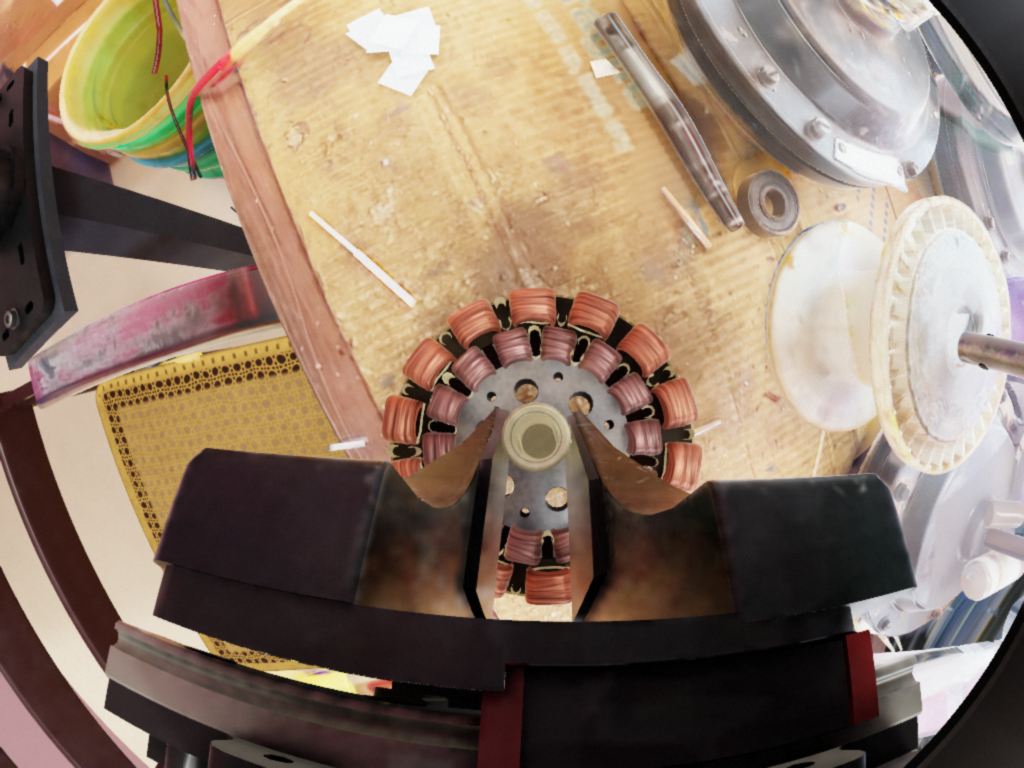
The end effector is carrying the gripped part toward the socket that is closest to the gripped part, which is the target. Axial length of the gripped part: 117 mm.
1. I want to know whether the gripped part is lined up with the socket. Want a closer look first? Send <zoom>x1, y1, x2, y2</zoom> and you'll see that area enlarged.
<zoom>894, 270, 1024, 400</zoom>
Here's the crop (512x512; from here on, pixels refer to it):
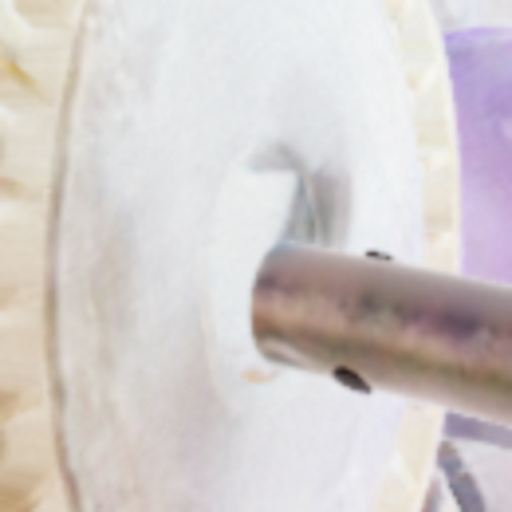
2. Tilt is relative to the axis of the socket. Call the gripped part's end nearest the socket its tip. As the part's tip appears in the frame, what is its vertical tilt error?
Tip tilted up
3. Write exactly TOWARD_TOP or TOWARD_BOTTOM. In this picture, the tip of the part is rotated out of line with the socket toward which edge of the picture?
TOWARD_TOP
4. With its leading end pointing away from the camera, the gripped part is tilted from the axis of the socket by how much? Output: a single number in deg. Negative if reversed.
3
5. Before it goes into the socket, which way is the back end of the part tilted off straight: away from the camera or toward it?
The back end is tilted 3° toward the camera.
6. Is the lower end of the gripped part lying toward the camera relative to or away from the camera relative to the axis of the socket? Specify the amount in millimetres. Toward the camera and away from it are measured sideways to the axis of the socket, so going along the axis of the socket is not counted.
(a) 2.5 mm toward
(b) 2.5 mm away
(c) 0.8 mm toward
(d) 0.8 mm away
a
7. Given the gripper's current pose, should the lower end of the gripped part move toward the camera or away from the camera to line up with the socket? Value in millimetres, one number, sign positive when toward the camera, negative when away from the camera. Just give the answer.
-2.5
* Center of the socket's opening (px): (267, 265)
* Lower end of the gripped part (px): (278, 302)
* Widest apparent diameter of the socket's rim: 240 px
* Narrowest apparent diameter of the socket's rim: 104 px
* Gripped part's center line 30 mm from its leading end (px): (480, 348)
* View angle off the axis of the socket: 60 degrees
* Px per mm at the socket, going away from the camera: 3.8
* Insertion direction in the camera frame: [-0.07, -0.15, 0.99]
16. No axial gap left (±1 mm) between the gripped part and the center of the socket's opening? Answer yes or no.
No
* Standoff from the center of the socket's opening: 3.5 mm
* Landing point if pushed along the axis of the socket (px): (255, 299)
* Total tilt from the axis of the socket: 5 degrees
